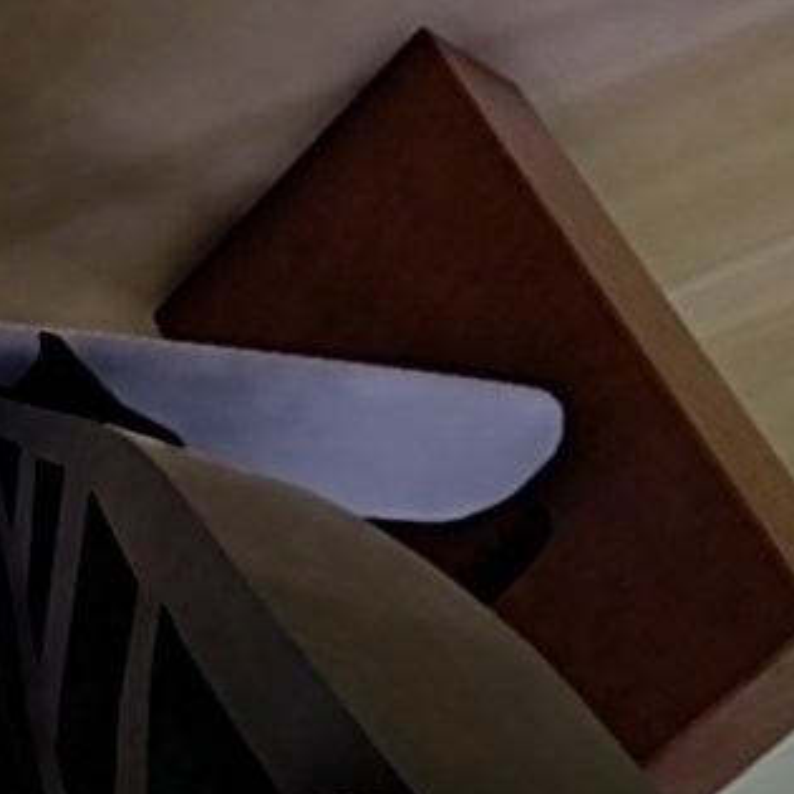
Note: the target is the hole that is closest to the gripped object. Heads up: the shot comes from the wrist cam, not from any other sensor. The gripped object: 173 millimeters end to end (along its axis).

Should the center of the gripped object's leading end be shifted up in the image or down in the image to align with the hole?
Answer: down

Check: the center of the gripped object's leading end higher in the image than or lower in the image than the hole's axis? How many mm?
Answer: 14 mm higher

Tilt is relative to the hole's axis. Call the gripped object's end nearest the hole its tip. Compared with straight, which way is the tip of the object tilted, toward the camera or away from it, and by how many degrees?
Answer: Away from the camera, 4°

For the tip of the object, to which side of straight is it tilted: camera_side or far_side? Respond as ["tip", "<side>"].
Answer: ["tip", "far_side"]

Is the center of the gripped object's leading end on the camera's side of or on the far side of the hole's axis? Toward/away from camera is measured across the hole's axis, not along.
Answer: camera's side

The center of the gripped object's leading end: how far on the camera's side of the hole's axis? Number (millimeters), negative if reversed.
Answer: +5
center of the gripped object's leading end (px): (529, 468)
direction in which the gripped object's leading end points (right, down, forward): [0.48, 0.08, 0.87]
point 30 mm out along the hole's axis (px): (290, 542)
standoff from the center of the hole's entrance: 2 mm
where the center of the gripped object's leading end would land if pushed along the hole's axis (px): (541, 472)
